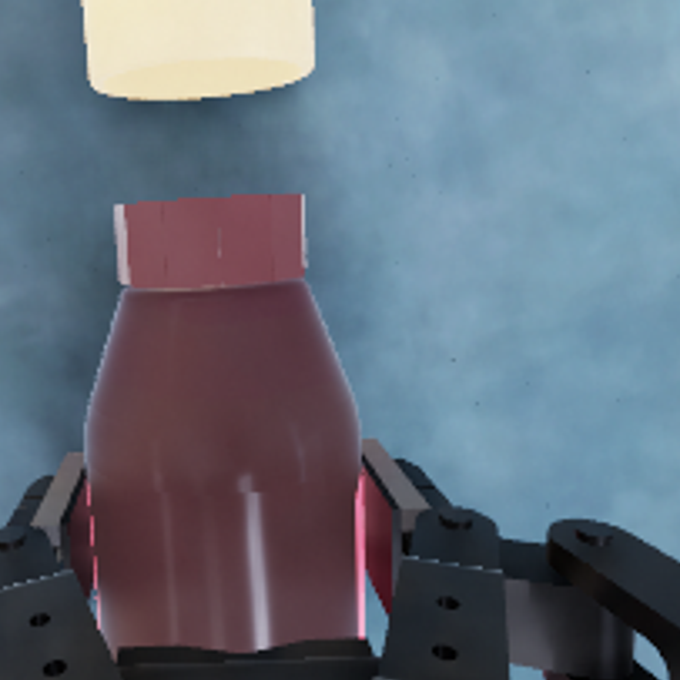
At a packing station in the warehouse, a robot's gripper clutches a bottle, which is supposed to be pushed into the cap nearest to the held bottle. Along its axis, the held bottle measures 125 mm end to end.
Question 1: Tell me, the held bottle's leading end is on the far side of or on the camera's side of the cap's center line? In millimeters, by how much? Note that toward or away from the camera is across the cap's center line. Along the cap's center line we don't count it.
Hard to tell from this view: somewhere between 8.0 mm to the camera's side and 7.0 mm to the far side. A closer look or another angle would help.

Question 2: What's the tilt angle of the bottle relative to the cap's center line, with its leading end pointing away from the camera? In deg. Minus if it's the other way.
1

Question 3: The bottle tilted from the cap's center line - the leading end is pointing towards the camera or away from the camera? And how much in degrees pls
Away, 1°

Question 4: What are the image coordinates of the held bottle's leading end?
[209, 200]

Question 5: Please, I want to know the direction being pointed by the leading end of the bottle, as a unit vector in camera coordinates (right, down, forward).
[-0.06, -0.99, -0.14]

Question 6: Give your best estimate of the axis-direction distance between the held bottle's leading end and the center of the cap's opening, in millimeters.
22.9 mm

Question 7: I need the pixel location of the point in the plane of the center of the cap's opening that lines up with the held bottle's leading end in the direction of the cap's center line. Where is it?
[201, 78]
